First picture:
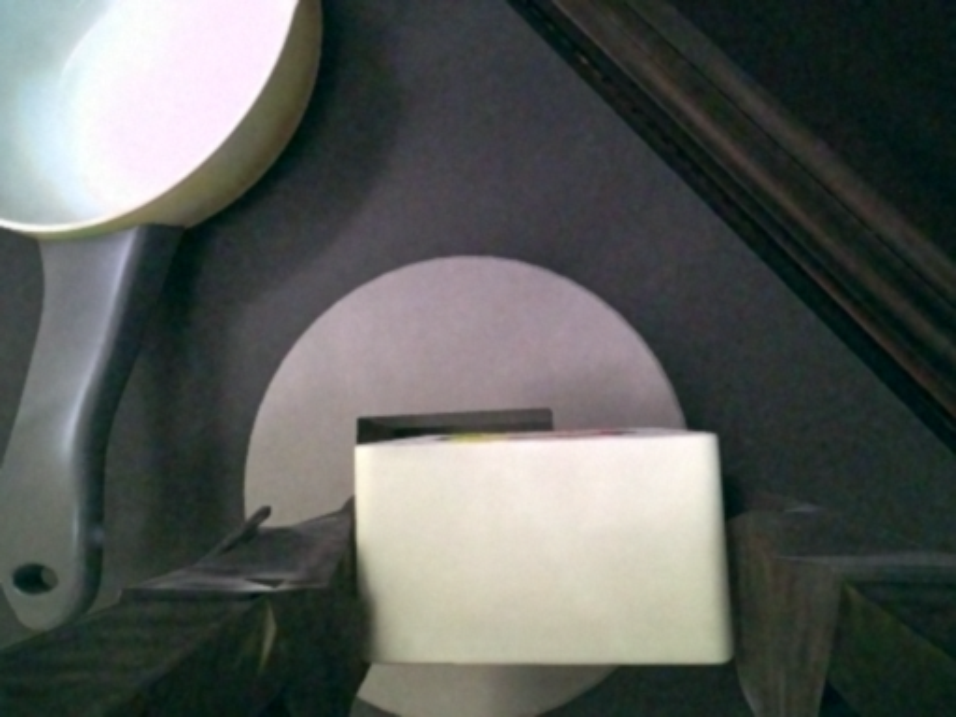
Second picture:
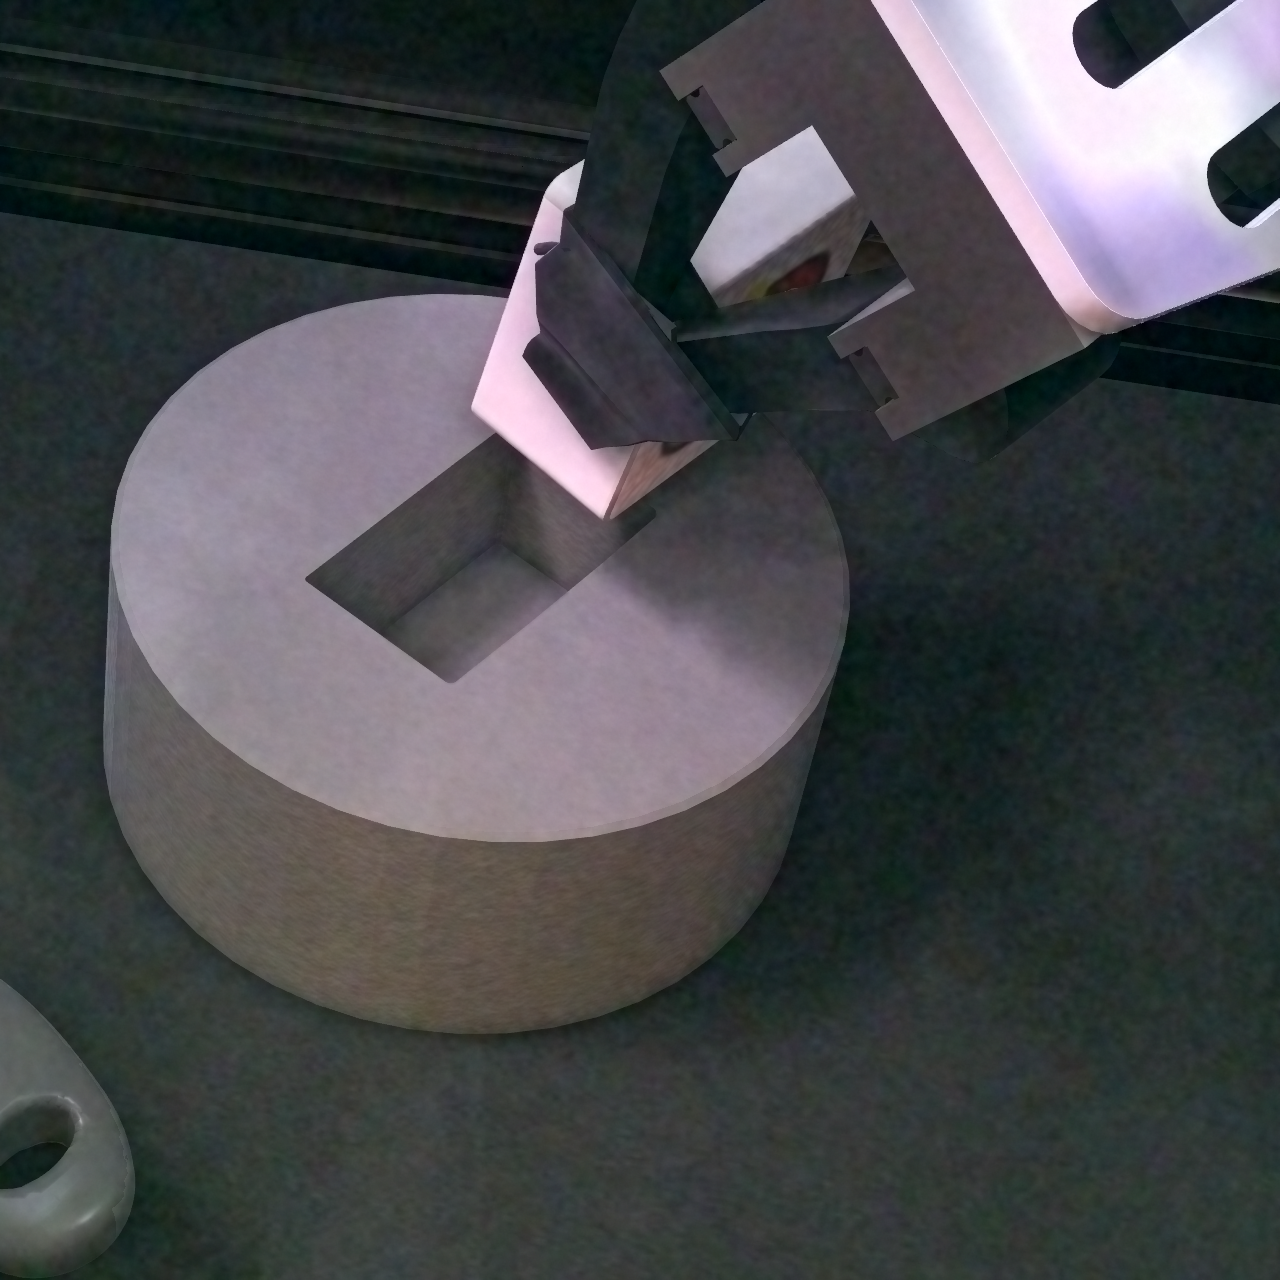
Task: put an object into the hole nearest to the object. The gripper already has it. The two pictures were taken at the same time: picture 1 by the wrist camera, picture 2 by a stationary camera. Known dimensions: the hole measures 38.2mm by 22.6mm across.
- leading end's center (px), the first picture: (543, 497)
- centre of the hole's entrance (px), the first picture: (452, 472)
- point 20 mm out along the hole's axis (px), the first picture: (422, 468)
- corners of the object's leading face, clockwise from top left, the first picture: (426, 435), (658, 427), (667, 564), (430, 566)
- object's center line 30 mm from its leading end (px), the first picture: (540, 536)
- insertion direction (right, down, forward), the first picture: [0.20, 0.21, 0.96]
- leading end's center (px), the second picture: (632, 403)
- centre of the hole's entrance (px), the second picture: (485, 546)
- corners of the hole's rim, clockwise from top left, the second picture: (303, 579), (517, 415), (662, 514), (452, 686)
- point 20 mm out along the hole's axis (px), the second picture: (504, 425)
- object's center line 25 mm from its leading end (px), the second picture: (696, 251)
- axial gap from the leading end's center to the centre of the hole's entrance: 15 mm
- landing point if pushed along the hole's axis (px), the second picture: (615, 490)
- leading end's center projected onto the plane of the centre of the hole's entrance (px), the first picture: (551, 497)

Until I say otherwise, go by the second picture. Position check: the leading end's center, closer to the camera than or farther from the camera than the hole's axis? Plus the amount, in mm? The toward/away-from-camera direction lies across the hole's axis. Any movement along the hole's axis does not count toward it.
farther, 13 mm

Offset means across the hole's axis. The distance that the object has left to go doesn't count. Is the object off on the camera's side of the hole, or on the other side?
the other side

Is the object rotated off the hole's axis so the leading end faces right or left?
left

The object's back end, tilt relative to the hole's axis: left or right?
right
